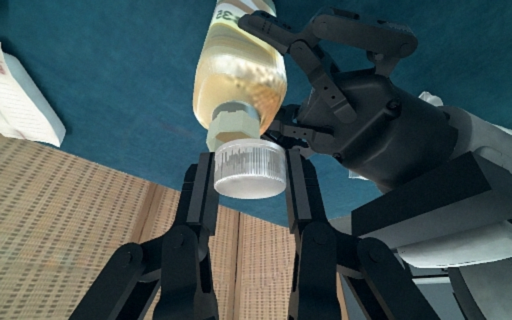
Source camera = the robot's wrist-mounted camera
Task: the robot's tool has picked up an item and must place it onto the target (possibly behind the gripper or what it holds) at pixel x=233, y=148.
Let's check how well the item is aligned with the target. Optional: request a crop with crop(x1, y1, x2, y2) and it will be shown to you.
crop(190, 70, 340, 220)
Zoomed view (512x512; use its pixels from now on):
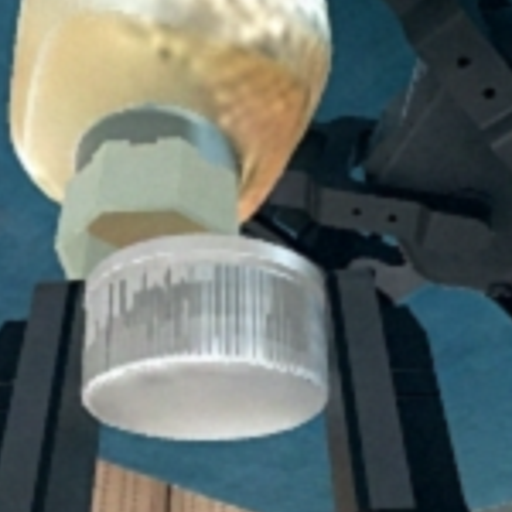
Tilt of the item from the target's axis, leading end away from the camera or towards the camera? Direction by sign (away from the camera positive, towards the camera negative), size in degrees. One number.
-8.6
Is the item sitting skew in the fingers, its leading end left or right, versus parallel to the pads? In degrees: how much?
Right, 0.4 degrees
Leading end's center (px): (206, 297)
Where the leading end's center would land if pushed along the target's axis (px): (206, 257)
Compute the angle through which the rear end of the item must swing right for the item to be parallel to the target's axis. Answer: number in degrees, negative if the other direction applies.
-1.5
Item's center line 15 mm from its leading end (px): (205, 389)
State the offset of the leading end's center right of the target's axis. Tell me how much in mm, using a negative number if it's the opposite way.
9.2
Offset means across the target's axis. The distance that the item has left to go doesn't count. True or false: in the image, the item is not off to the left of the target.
True
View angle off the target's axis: 51.5 degrees
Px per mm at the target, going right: 6.1
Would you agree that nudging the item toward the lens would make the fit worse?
Yes
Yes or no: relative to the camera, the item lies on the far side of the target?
No
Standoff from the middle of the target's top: 8.1 mm
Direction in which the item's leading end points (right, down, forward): [-0.01, -0.89, 0.45]
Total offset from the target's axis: 9.8 mm
